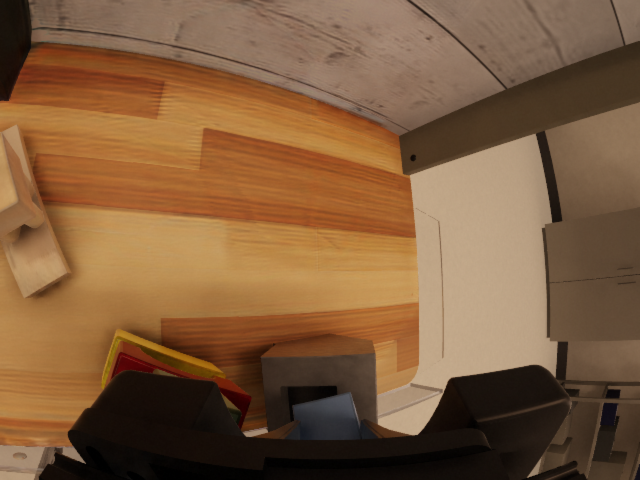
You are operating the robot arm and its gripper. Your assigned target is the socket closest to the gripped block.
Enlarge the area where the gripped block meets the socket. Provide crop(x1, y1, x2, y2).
crop(240, 310, 410, 480)
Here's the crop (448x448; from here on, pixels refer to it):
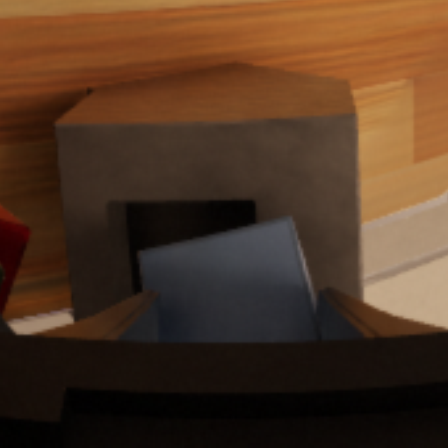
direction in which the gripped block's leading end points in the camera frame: [0.05, 0.11, 0.99]
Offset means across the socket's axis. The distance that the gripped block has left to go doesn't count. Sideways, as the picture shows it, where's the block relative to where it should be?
Too far right
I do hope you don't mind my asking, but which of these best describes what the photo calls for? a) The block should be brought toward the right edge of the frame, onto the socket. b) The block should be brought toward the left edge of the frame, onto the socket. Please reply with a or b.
b
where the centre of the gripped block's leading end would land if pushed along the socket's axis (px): (239, 270)
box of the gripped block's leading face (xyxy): [137, 213, 328, 371]
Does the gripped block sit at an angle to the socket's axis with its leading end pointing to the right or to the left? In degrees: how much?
3 degrees left
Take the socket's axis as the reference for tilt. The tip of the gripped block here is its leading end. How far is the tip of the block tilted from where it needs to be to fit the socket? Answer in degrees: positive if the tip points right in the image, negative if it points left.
-3°
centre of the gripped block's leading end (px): (234, 296)
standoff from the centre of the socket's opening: 13 mm
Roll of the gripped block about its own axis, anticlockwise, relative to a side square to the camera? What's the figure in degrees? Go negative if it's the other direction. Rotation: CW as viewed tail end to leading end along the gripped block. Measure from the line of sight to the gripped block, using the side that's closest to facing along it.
19
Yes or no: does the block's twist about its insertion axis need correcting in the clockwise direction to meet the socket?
Yes
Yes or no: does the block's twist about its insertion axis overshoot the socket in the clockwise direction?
No
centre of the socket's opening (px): (184, 266)
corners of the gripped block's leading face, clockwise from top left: (137, 250), (291, 213), (328, 338), (180, 371)
